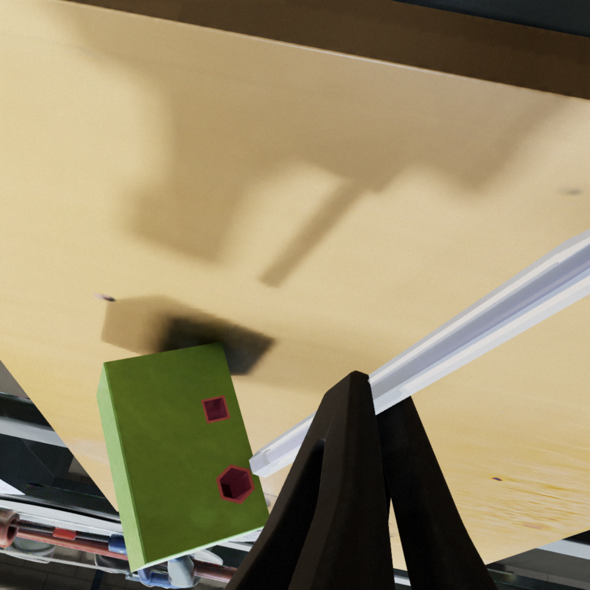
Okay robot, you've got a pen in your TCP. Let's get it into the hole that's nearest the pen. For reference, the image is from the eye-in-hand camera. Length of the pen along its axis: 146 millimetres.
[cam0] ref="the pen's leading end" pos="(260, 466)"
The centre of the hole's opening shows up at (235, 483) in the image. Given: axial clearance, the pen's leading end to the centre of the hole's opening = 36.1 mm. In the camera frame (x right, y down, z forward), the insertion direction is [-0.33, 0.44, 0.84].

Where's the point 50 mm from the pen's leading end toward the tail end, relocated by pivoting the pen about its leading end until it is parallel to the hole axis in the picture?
(322, 422)

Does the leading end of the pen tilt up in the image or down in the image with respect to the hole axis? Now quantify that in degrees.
Down, 1 degree

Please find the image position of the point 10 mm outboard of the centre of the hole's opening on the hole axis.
(243, 478)

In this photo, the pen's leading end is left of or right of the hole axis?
Left

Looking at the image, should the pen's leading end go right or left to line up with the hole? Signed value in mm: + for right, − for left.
1.8

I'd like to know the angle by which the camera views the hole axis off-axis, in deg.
18 degrees

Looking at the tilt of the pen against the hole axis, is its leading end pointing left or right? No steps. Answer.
Left

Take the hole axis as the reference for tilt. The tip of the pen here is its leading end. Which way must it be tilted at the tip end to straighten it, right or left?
right

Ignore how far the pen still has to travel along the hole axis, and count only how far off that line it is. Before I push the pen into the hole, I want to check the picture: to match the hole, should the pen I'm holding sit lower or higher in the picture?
higher

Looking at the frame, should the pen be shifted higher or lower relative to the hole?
Higher

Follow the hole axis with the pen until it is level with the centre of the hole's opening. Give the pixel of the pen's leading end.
(230, 487)

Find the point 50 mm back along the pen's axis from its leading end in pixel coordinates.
(336, 419)

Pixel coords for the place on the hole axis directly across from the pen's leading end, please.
(266, 462)

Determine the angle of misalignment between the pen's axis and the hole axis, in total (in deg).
4 degrees
